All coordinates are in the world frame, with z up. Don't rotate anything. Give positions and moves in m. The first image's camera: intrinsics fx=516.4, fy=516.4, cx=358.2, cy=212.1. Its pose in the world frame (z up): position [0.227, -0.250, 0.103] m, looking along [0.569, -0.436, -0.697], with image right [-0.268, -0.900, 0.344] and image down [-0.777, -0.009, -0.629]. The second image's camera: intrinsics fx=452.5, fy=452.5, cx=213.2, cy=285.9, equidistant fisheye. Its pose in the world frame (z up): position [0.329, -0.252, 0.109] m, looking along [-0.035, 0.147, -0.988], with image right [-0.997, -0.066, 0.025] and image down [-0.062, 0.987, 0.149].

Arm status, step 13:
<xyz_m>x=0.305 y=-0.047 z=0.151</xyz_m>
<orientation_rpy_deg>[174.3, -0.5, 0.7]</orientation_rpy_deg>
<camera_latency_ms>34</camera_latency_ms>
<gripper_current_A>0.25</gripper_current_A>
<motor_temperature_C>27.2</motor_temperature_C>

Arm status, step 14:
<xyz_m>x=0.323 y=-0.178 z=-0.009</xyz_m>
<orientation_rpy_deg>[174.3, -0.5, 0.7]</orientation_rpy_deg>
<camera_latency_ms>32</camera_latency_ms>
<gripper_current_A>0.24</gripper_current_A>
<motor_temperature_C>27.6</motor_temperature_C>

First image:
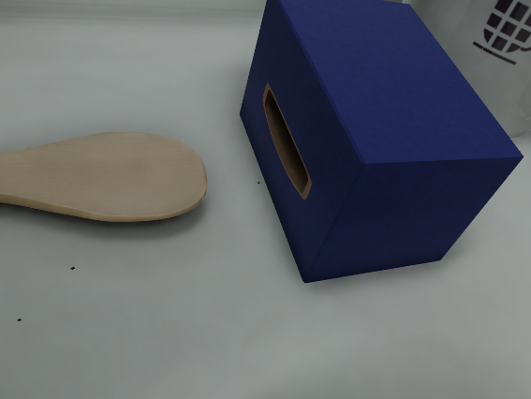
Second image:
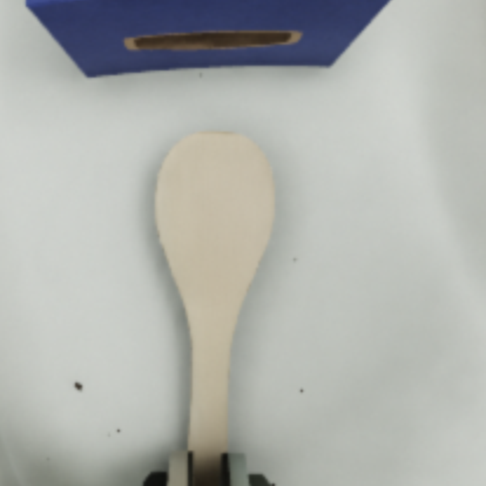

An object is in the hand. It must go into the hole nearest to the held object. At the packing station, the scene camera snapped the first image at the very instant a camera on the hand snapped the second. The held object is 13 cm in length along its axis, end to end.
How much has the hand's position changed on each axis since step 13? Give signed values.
x=0.018 y=-0.131 z=-0.160
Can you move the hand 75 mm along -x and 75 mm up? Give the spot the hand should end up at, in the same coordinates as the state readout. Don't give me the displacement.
x=0.248 y=-0.178 z=0.066
